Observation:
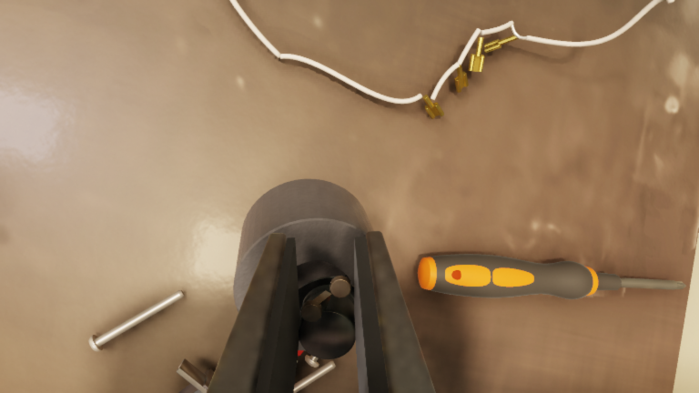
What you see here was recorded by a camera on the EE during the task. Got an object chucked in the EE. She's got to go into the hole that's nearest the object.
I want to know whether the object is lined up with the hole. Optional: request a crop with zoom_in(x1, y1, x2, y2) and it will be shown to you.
zoom_in(190, 173, 410, 393)
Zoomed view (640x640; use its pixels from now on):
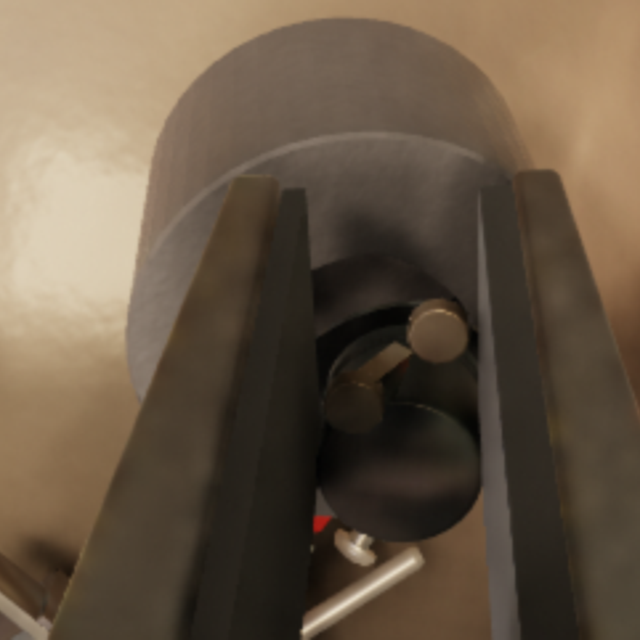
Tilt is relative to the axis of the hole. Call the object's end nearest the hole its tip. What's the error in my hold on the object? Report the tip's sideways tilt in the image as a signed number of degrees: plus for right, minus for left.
8.4°
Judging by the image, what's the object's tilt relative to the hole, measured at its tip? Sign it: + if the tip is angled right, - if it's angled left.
8.4°
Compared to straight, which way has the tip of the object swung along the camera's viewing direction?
Away from the camera
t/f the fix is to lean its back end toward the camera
false
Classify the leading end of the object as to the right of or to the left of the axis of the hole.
Right
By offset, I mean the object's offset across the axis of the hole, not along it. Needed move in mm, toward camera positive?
-1.7 mm
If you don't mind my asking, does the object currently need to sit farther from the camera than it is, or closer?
farther
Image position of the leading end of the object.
(407, 392)
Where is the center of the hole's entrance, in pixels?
(362, 340)
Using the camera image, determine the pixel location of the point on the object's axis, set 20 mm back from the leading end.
(396, 515)
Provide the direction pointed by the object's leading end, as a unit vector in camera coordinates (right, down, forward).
[0.00, -0.29, 0.96]
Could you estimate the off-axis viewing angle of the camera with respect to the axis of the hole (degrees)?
35.4°
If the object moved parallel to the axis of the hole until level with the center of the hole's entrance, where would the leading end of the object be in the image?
(394, 321)
